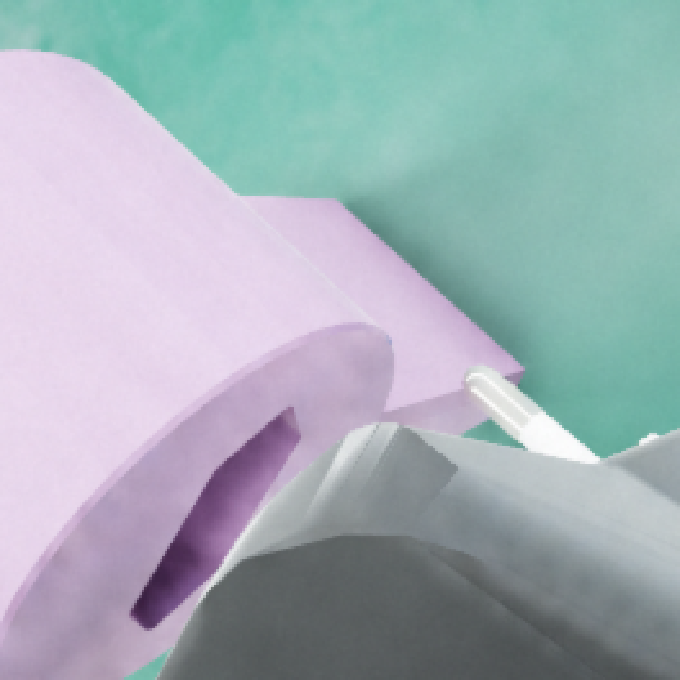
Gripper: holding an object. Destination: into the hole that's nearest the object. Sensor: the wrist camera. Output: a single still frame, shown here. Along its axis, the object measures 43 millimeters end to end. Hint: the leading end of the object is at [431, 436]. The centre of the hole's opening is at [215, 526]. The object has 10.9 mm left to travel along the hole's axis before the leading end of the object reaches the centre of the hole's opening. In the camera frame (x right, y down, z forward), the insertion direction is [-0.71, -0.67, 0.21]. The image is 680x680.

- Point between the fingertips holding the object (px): [629, 606]
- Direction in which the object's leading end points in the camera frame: [-0.69, -0.65, 0.32]
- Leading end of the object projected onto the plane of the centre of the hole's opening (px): [359, 369]

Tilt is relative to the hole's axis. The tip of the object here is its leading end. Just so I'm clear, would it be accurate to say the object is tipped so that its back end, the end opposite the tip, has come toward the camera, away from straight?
Yes

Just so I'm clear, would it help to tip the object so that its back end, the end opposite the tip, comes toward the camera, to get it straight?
No
